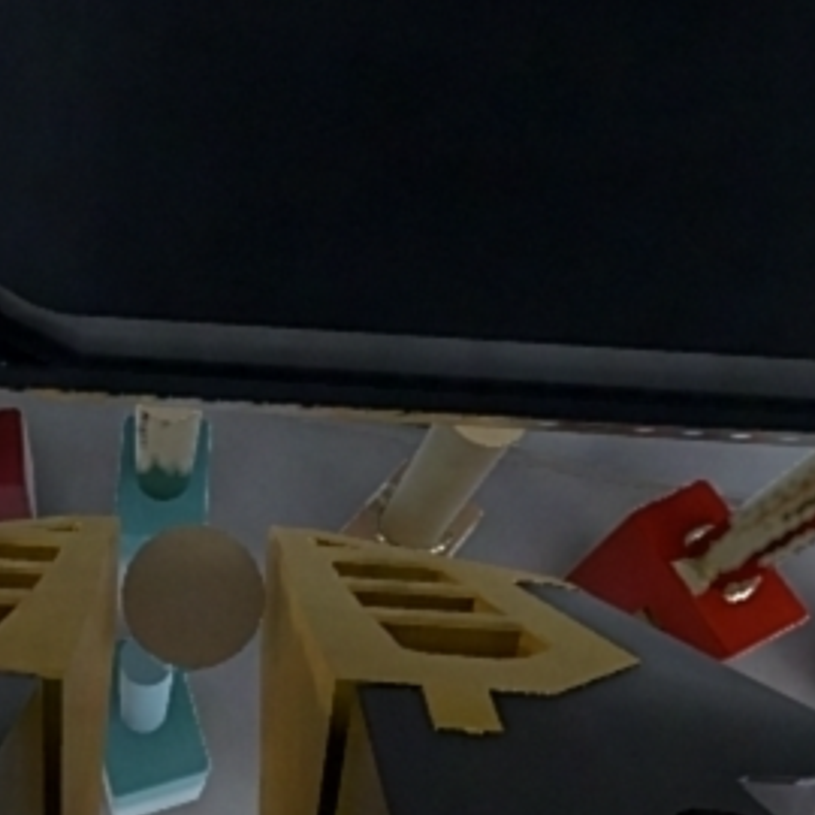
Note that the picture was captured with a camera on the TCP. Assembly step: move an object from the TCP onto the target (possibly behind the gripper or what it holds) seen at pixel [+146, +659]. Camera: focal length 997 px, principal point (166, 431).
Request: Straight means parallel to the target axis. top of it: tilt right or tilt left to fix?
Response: right
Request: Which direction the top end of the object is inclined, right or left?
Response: It is inclined to the left.
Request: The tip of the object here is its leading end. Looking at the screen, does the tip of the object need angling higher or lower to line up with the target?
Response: Lower
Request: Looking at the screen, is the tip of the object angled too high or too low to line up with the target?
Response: Too high
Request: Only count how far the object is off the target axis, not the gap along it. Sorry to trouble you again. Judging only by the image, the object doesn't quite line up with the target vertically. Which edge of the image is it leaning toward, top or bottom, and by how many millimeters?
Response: Bottom, 3 mm
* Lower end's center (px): (183, 628)
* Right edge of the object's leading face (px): (226, 629)
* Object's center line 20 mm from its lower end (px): (186, 616)
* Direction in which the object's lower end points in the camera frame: [-0.01, 0.27, 0.96]
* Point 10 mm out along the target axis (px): (148, 642)
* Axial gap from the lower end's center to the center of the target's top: 27 mm
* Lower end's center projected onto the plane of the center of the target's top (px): (174, 676)
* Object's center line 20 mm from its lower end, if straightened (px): (191, 582)
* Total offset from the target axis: 6 mm
